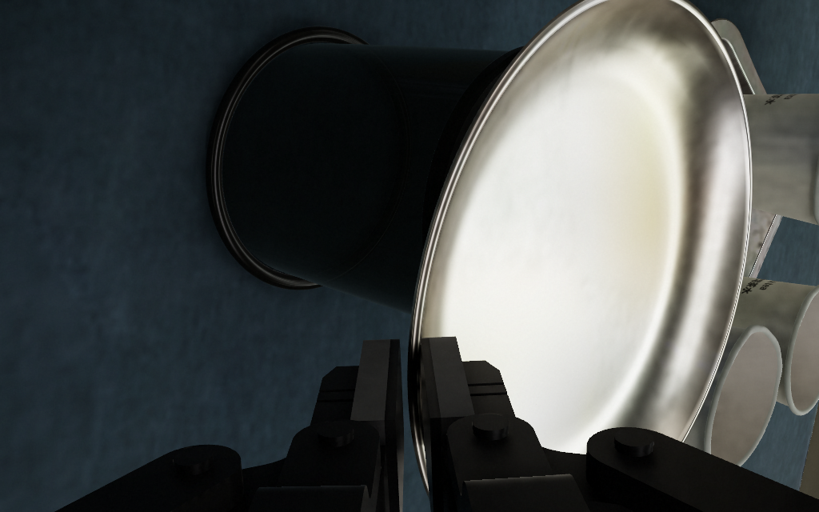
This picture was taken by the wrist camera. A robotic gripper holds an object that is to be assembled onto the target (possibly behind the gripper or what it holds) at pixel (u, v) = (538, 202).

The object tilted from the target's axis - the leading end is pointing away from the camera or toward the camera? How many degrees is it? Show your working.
If it were straight, the object would be seen about 59° from end-on
It's seen about 58° from end-on
Its back end leans 59 - 58 = 1° toward the camera, so its leading end points away from the camera
Answer: 1 degree away
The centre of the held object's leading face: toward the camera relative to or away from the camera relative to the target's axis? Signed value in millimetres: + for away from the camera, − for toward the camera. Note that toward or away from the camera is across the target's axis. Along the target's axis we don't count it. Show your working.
Leading end at (572, 279), target at (538, 202)
Gap along the axis ≈ 22.5 mm
Pushed straight on, it lands at (502, 259)
Its miss has a component of 20.8 px toward the camera
Scale that way ≈ 2.15 px/mm
Offset = 20.8 / 2.15 = 9.7 mm
Answer: -9.7
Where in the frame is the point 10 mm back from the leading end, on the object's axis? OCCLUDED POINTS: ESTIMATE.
(607, 288)
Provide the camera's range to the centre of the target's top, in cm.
23.6 cm
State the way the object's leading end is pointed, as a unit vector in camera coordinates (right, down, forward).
[-0.70, -0.21, 0.68]
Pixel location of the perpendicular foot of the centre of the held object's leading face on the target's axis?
(608, 217)
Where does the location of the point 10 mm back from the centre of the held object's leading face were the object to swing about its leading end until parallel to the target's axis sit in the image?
(607, 288)
